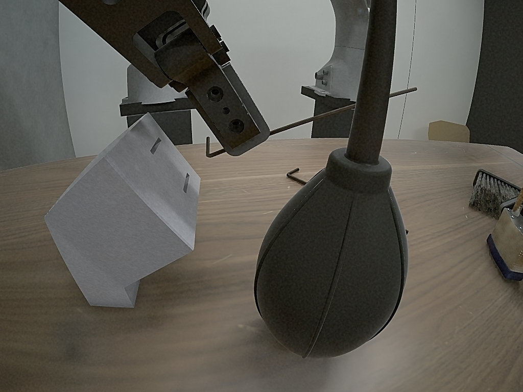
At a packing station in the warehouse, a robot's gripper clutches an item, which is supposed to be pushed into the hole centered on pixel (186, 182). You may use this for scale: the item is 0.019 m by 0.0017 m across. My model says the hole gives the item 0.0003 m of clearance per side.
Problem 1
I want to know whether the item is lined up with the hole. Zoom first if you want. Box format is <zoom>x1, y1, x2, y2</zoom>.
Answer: <zoom>160, 40, 400, 280</zoom>
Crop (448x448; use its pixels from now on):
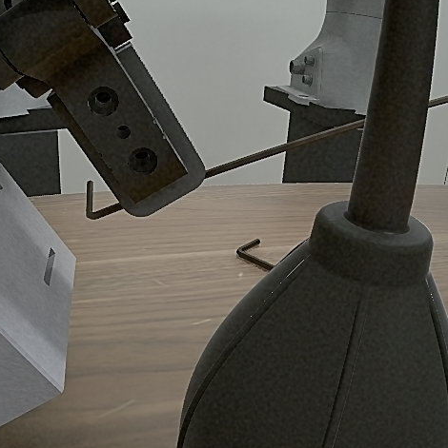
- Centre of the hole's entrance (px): (49, 265)
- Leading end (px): (85, 201)
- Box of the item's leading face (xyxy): [83, 182, 87, 223]
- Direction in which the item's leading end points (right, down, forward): [-0.94, 0.34, 0.06]
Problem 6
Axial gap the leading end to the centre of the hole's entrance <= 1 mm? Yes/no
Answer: No
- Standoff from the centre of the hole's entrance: 17.8 mm
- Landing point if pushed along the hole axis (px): (34, 235)
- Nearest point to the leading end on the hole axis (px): (101, 232)
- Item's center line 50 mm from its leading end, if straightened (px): (244, 105)
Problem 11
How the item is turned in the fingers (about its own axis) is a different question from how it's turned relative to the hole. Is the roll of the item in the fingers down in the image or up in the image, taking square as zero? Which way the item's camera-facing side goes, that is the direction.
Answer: Down
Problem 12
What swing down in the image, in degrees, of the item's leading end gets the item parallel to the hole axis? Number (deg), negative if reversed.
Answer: 11
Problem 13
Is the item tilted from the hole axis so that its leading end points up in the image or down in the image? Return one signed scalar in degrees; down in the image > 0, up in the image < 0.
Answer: -11
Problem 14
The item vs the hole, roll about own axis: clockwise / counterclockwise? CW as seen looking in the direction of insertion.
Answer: Counterclockwise
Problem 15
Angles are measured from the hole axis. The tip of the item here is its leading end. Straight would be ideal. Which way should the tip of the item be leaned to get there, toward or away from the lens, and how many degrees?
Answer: Away from the lens, 3°
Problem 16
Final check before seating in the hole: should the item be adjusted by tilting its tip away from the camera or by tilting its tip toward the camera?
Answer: It should be adjusted by tilting its tip 3° away from the camera.
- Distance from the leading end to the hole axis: 9.9 mm
